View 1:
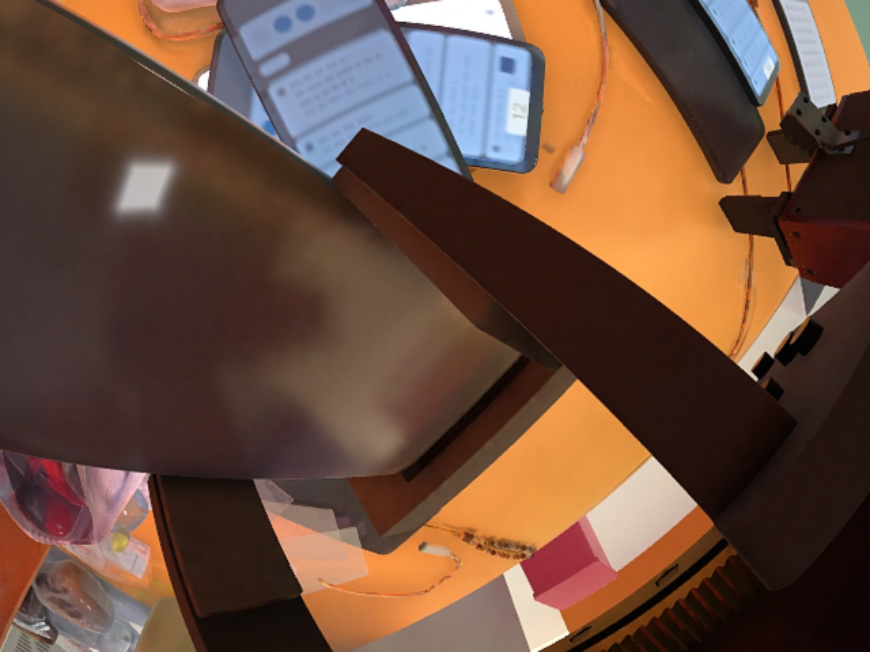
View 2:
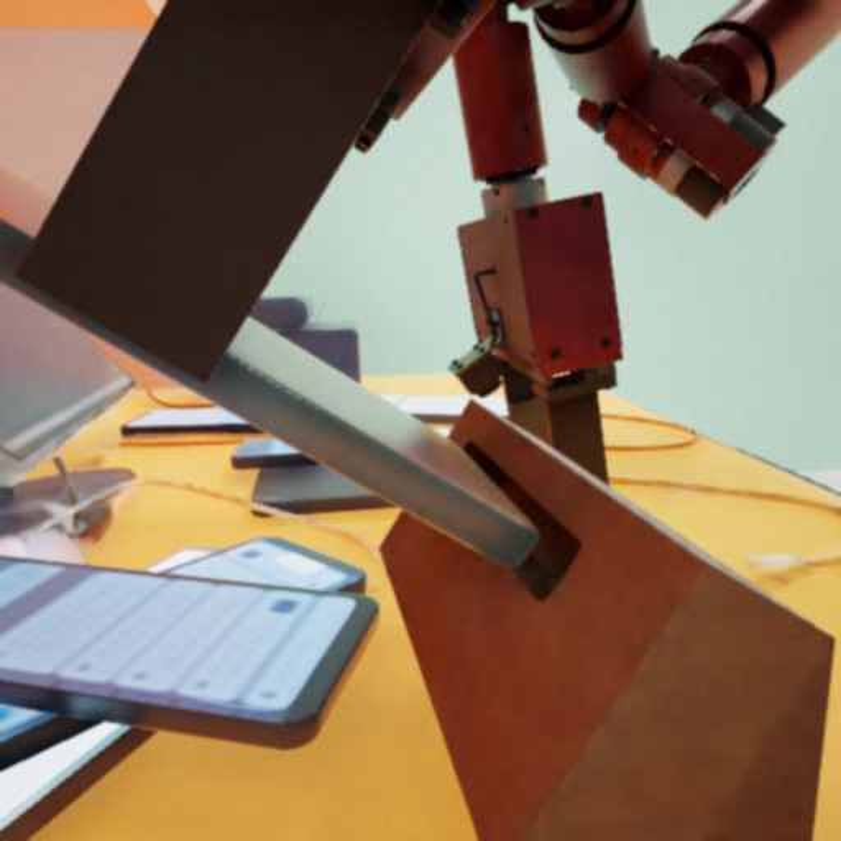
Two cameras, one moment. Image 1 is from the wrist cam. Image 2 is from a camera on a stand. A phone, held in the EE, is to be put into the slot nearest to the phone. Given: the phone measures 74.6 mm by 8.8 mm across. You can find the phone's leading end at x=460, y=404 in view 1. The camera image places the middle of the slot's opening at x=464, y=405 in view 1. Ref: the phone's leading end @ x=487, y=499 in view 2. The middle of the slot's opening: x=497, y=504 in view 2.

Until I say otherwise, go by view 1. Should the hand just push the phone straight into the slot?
Yes. It's lined up and straight, so push it straight in.
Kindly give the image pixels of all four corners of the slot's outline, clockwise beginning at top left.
x=524, y=315, x=550, y=339, x=407, y=483, x=390, y=457
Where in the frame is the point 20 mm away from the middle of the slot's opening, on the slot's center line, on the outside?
x=435, y=399
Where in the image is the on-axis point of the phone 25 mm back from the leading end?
x=423, y=398
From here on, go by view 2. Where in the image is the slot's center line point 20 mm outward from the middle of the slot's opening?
x=427, y=465
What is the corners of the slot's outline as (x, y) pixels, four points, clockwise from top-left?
x=469, y=439, x=583, y=544, x=542, y=608, x=444, y=479
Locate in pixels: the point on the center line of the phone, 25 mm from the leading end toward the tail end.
x=399, y=447
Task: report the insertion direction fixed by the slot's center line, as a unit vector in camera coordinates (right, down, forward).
[0.83, 0.48, 0.27]
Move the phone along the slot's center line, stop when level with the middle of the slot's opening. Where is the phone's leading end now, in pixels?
x=497, y=504
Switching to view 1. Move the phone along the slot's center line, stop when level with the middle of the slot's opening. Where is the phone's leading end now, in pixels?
x=464, y=405
